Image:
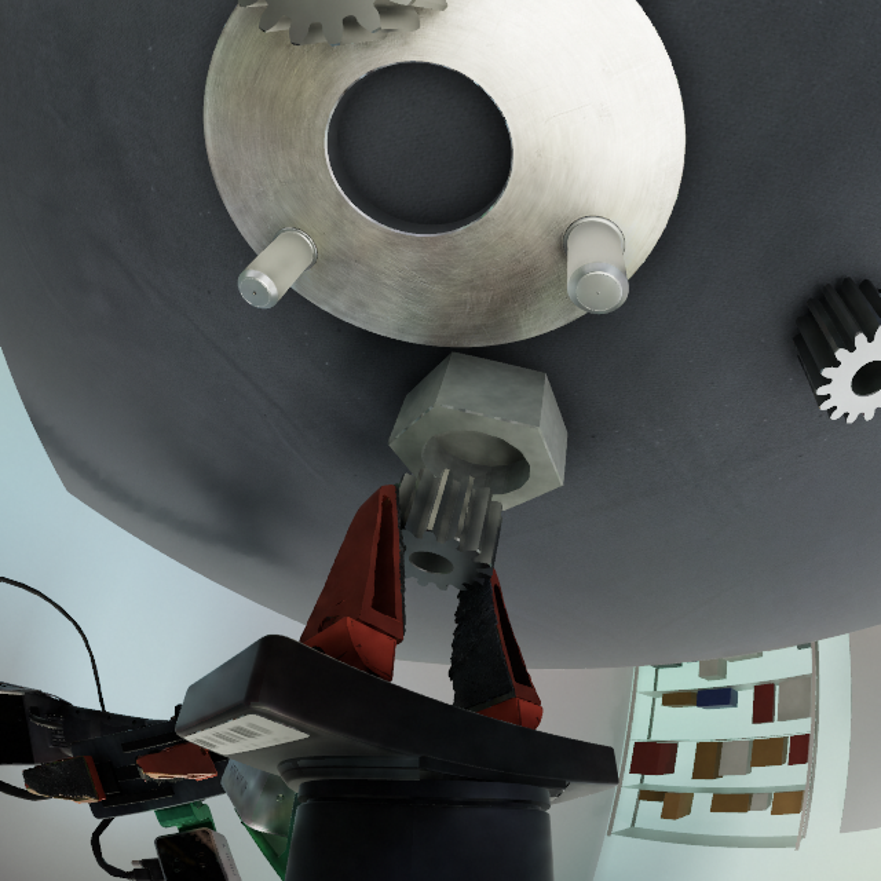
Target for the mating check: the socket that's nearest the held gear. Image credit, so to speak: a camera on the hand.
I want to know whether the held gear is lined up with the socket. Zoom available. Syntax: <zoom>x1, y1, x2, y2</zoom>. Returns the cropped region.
<zoom>330, 370, 560, 600</zoom>
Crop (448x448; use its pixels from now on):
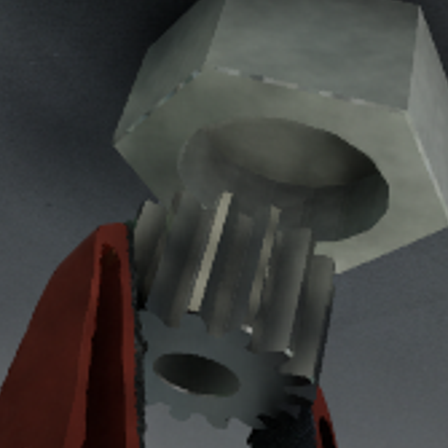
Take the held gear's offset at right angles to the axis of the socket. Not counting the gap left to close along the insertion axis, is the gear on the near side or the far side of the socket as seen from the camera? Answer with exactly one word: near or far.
far
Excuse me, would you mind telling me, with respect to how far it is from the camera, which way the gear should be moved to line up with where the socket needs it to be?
Nearer the camera
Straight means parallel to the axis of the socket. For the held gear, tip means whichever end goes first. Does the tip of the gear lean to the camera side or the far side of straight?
It leans to the far side, by 7.2°.
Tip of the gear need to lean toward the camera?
Yes
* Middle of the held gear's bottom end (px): (227, 262)
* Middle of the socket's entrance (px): (282, 186)
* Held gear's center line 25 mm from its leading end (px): (196, 374)
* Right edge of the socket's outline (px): (386, 211)
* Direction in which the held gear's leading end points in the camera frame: [0.23, -0.70, 0.67]
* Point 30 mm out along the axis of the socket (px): (249, 319)
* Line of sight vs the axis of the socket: 56.8 deg
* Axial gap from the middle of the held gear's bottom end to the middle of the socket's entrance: 18.3 mm
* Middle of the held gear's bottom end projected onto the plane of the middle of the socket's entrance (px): (248, 185)
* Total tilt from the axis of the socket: 7.3 deg
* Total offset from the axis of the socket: 7.2 mm
